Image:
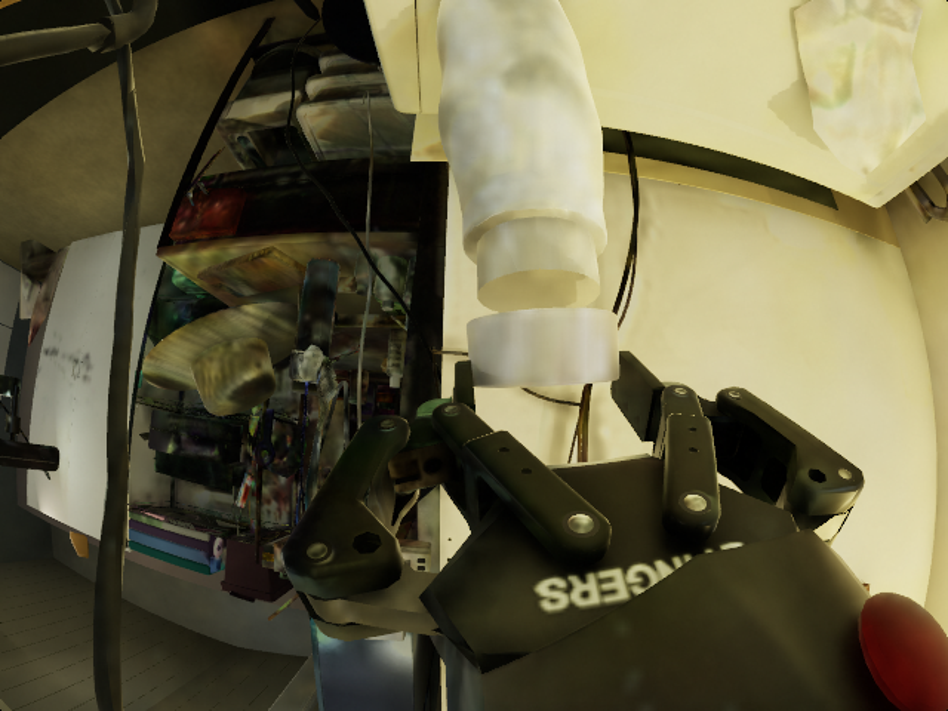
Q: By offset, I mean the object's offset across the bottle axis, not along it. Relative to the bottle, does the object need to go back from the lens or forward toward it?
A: Back from the lens, 11.2 mm.

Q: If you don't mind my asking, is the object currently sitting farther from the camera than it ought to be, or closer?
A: closer

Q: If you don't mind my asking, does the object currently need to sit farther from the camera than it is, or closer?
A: farther

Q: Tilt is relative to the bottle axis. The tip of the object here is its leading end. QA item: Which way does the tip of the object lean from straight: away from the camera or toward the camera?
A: The tip leans 12° toward the camera.

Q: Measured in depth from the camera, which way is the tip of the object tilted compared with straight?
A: Toward the camera

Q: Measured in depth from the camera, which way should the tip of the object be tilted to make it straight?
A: Away from the camera
